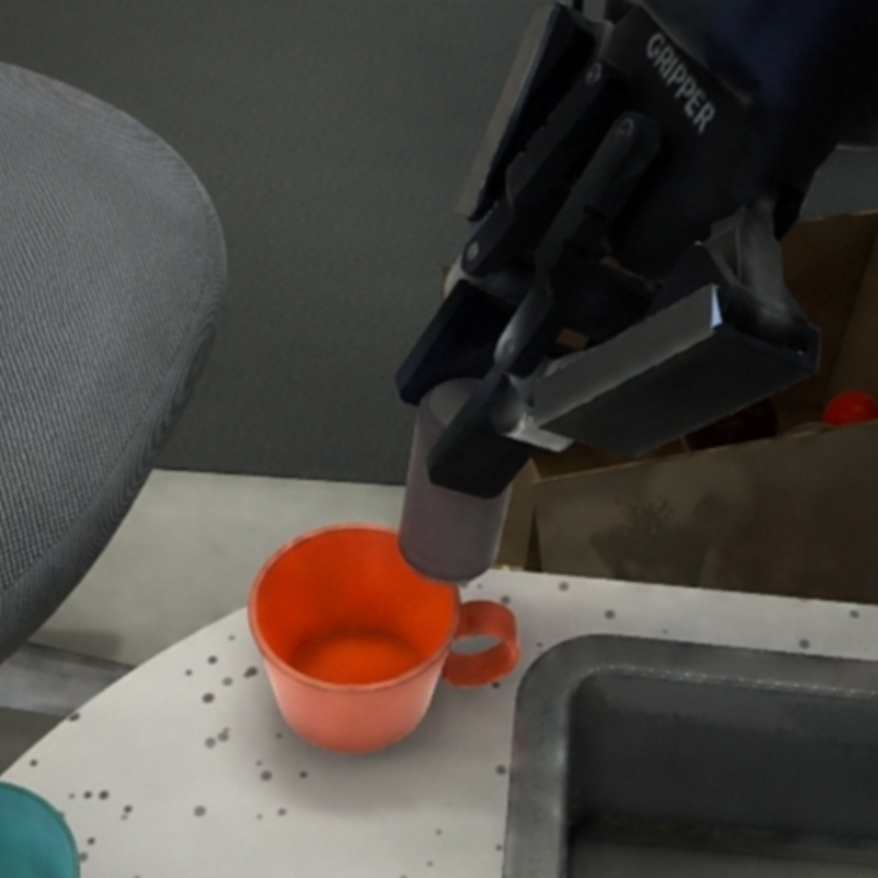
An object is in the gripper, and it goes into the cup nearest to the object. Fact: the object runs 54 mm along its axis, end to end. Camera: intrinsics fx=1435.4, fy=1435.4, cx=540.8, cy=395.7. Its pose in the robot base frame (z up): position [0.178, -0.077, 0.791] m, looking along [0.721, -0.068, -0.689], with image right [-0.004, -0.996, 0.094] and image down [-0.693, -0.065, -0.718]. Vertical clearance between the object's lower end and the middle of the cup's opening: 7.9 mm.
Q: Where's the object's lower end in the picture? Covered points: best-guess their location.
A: (445, 554)
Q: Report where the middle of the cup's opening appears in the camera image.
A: (355, 602)
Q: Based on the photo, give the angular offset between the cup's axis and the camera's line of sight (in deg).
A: 38 deg
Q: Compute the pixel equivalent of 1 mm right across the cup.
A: 3.7
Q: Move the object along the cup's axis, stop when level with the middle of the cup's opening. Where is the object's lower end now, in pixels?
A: (444, 572)
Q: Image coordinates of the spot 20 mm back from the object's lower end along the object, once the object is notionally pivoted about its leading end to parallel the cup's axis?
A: (449, 506)
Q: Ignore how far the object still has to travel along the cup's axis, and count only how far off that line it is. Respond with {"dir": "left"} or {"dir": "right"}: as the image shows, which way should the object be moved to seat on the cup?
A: {"dir": "left"}
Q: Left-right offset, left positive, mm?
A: -24.3 mm
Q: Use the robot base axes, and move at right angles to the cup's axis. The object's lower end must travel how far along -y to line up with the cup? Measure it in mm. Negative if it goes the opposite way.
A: -23.9
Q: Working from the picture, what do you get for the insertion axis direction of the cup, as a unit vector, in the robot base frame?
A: [0.00, 0.00, -1.00]
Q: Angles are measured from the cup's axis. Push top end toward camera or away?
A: toward
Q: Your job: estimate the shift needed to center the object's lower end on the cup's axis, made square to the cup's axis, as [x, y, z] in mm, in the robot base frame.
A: [-12.3, 23.9, 0.0]
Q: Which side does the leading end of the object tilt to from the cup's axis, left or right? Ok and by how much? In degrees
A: Left, 5 deg
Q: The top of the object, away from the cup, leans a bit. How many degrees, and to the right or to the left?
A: 5° to the right
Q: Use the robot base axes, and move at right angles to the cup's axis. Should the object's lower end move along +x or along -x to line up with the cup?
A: -x
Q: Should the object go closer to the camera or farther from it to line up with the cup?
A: Closer
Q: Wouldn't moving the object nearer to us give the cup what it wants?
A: Yes
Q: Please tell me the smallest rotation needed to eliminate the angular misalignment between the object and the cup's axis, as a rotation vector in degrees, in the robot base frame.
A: [-5, -5, 0]
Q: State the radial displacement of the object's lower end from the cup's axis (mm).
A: 26.9 mm
